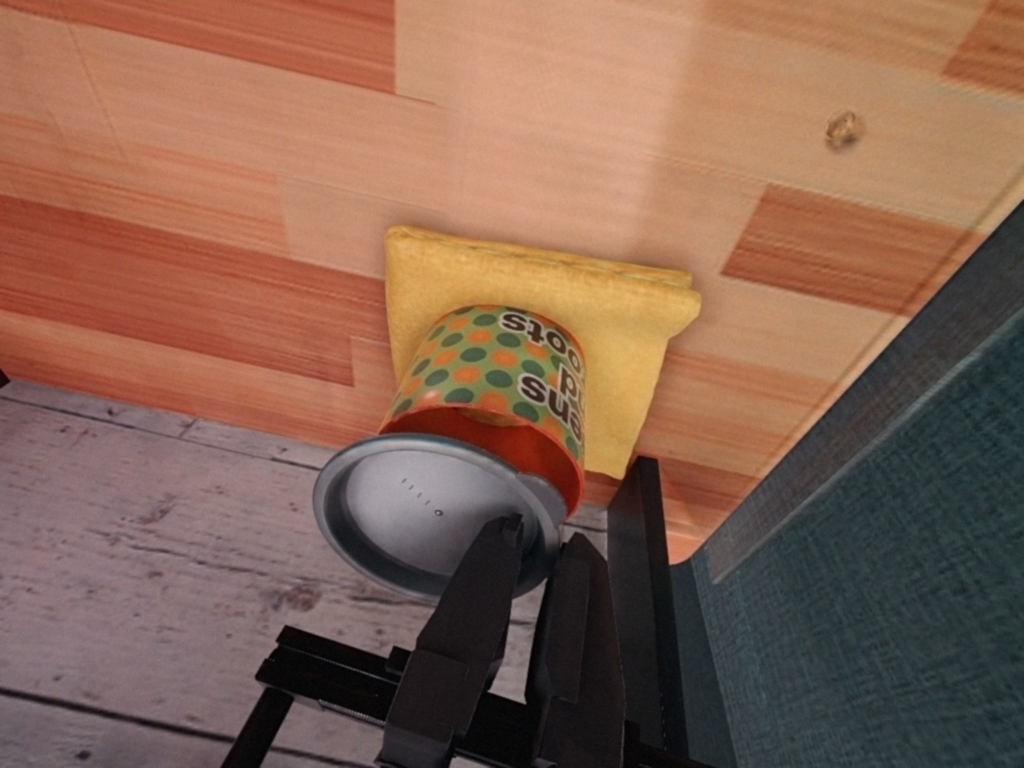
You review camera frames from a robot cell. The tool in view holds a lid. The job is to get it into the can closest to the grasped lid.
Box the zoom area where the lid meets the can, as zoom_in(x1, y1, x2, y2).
zoom_in(90, 180, 570, 660)
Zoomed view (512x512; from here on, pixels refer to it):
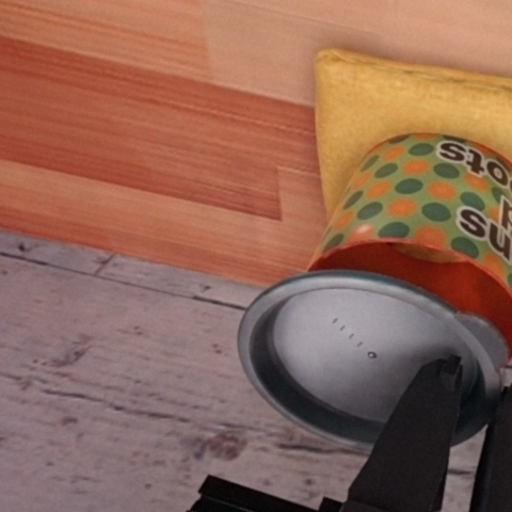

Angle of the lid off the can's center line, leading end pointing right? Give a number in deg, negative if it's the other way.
2

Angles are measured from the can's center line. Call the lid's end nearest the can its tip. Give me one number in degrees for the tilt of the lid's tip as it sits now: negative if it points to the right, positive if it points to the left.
-2°

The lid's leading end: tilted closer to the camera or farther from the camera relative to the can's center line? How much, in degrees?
farther, 8°

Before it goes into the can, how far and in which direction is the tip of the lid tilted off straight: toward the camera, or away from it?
8° away from the camera

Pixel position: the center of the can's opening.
(411, 322)

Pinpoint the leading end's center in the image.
(373, 357)

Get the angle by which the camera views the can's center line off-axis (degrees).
55°

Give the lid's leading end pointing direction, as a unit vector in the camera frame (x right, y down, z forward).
[0.13, -0.55, 0.83]

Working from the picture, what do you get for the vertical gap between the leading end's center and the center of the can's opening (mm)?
13 mm

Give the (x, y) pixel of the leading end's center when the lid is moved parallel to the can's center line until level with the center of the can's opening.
(385, 316)

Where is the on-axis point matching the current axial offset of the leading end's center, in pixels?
(401, 362)

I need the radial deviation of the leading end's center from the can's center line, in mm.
7 mm
